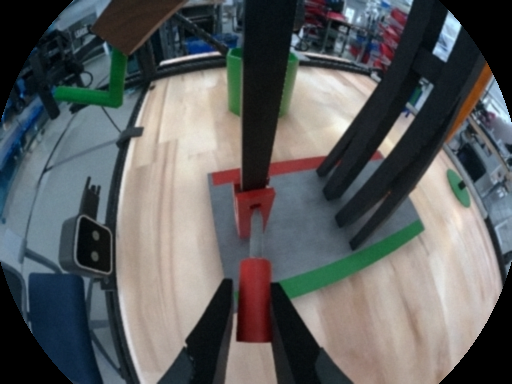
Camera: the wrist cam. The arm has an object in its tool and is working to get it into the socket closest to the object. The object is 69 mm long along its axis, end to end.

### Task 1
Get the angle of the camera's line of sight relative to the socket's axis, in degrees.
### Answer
64.7 deg
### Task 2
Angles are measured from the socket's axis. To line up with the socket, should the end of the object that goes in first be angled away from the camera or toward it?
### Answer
toward
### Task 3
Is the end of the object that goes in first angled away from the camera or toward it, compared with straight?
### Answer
away
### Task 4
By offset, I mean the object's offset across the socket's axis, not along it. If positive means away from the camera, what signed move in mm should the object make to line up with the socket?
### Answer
+5.4 mm
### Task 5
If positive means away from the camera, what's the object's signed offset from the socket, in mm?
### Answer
-5.4 mm
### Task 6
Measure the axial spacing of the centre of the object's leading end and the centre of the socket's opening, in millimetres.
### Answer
3.9 mm
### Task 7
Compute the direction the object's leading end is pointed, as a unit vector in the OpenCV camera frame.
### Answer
[0.02, -0.70, 0.71]
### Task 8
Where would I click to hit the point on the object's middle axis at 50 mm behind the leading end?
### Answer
(255, 299)
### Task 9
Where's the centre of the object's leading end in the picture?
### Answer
(257, 209)
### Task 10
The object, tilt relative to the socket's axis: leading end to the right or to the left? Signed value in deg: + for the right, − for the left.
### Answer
13.2
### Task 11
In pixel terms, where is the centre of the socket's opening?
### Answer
(255, 207)
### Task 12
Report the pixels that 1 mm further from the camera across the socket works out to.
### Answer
0.7
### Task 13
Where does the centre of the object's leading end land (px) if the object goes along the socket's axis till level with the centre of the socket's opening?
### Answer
(255, 203)
